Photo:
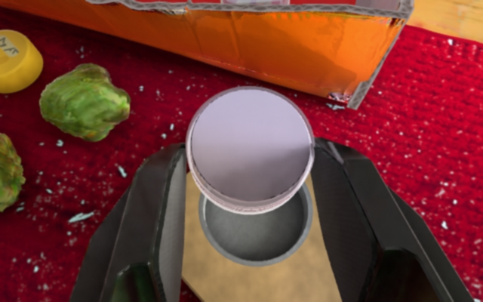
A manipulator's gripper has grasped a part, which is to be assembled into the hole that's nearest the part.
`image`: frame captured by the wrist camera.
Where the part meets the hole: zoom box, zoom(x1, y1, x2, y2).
zoom(170, 60, 400, 290)
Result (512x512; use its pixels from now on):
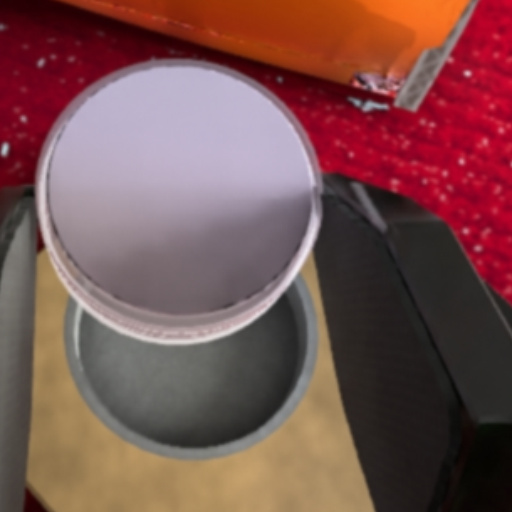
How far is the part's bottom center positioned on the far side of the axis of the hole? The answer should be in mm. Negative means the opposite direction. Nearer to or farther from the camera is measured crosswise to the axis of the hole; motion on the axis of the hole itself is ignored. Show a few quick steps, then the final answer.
Bottom at (174, 215), hole at (191, 326)
Gap along the axis ≈ 28.2 mm
Pushed straight in, it lands at (167, 275)
Its miss has a component of 46.2 px away from the camera
Scale that way ≈ 5.4 px/mm
Offset = 46.2 / 5.4 = 8.6 mm
Answer: 8.6
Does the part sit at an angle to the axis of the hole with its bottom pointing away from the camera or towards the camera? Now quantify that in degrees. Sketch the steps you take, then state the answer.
Bottom at (174, 215)
10 mm back along its center line: (178, 191)
If it were straight, that would be at (177, 187)
The difference has a component of 3.7 px towards the camera
At about 6.74 px/mm, that's 3.7 / 6.74 = 0.5 mm
Its back end leans asin(0.5 / 10) = 3° that way, so its bottom points away from the camera
Answer: Away, 3°
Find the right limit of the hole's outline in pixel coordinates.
(307, 348)
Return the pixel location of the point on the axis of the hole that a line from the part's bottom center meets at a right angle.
(204, 277)
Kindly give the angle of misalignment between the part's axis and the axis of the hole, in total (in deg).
3°
